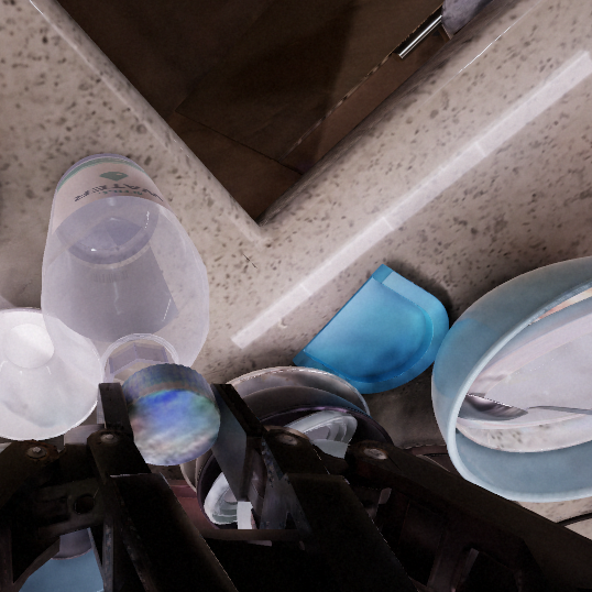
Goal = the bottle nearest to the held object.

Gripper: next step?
Move the held object 5.4 mm left and 3.7 mm towards the camera. Then slide it straight on.

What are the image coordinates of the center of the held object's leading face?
(163, 402)

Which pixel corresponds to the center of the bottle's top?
(144, 391)

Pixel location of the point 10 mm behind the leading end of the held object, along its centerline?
(168, 421)

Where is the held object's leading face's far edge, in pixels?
(171, 438)

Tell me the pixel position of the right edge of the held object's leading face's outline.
(212, 392)

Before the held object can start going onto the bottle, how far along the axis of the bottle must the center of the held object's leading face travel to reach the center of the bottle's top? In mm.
3.6 mm
